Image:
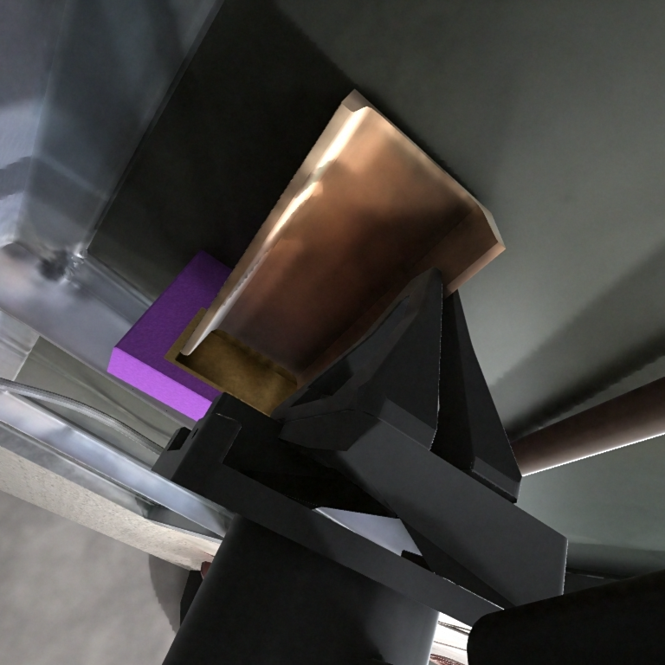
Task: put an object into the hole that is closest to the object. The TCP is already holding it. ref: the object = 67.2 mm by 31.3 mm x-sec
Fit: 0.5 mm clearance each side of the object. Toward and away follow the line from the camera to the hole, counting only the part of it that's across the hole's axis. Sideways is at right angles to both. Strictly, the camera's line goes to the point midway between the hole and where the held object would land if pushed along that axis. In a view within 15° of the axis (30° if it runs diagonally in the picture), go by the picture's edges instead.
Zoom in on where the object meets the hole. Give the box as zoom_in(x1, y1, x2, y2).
zoom_in(120, 100, 500, 480)
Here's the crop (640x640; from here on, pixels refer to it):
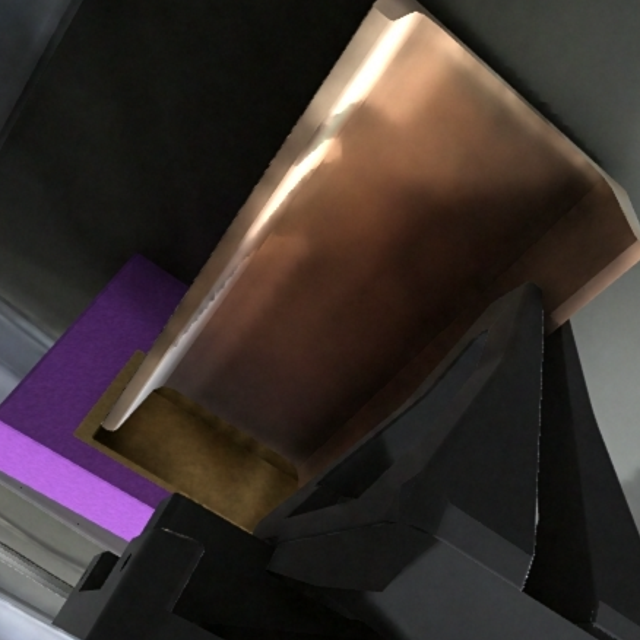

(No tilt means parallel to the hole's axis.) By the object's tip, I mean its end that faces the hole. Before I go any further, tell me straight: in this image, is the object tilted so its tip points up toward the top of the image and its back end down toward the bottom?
No

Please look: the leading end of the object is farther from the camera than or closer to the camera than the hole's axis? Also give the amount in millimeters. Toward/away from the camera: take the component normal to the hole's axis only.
0 mm

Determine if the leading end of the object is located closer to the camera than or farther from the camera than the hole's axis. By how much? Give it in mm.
0 mm

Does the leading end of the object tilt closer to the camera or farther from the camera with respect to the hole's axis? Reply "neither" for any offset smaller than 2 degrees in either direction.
closer

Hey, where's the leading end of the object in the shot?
(222,449)

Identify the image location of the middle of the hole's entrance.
(216,456)

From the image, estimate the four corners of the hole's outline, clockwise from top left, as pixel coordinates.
(146,361), (320,471), (286,553), (90,437)

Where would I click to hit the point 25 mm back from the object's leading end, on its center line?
(262,404)

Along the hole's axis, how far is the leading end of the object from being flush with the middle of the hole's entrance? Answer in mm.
6 mm

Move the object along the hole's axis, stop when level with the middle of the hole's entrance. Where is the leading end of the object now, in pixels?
(215,456)
